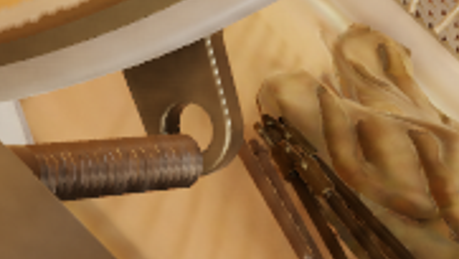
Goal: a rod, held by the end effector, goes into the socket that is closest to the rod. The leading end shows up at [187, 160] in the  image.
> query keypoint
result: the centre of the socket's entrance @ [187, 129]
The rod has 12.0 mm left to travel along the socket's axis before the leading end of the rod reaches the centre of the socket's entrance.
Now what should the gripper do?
Tilt the rod's tail end 6.4 deg toward the bottom of the picture and 13.3 deg nearer to the camera, pivoting on its leading end. Move the rod 3.5 mm toward the top of the picture and 5.4 mm further from the camera. Then push it straight in.
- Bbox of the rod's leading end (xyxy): [167, 133, 207, 187]
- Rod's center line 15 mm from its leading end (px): [95, 168]
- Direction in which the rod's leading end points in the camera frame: [0.70, 0.08, 0.71]
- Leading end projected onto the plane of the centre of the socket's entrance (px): [231, 148]
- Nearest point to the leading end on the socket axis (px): [141, 140]
